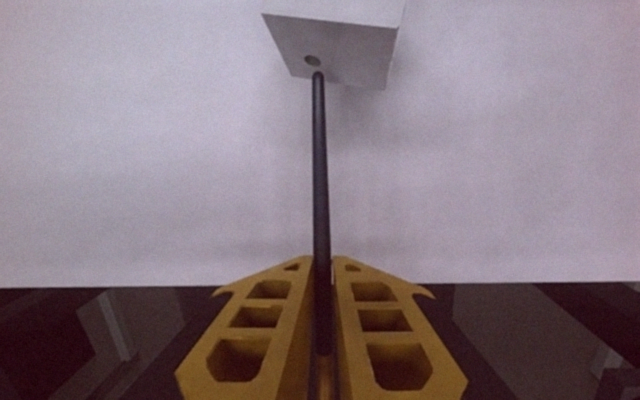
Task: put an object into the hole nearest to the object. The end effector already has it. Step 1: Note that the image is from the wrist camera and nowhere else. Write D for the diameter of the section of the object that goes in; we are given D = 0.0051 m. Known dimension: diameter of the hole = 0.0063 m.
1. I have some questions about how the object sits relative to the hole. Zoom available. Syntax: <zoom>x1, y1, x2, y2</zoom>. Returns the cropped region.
<zoom>260, 30, 370, 140</zoom>
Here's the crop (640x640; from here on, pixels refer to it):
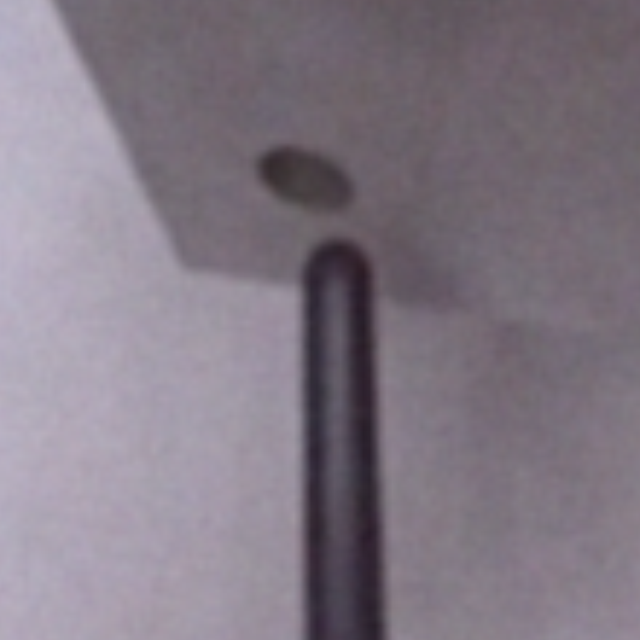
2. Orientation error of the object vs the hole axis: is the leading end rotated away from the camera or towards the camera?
towards
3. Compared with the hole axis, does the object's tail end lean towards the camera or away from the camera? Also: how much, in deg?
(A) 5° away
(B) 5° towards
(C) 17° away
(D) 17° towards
A
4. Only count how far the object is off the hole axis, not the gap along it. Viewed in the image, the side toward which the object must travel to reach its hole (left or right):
Left
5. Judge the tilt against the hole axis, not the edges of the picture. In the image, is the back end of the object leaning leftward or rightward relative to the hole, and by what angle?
Rightward, 16°
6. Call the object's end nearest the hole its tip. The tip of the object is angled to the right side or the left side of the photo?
It is angled to the left side.
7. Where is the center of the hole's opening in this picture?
(305, 180)
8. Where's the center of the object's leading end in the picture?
(336, 242)
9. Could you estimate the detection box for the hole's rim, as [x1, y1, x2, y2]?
[256, 146, 354, 212]
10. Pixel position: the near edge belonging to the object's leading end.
(341, 227)
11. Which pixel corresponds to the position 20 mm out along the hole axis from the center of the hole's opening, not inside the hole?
(227, 491)
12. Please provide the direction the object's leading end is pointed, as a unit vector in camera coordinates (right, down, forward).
[-0.03, -0.99, -0.11]
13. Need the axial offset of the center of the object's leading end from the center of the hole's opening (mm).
3.2
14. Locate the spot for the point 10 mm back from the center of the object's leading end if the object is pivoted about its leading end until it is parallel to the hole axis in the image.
(297, 397)
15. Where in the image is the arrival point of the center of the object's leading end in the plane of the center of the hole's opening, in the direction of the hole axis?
(348, 193)
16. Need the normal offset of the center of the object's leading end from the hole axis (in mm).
2.8
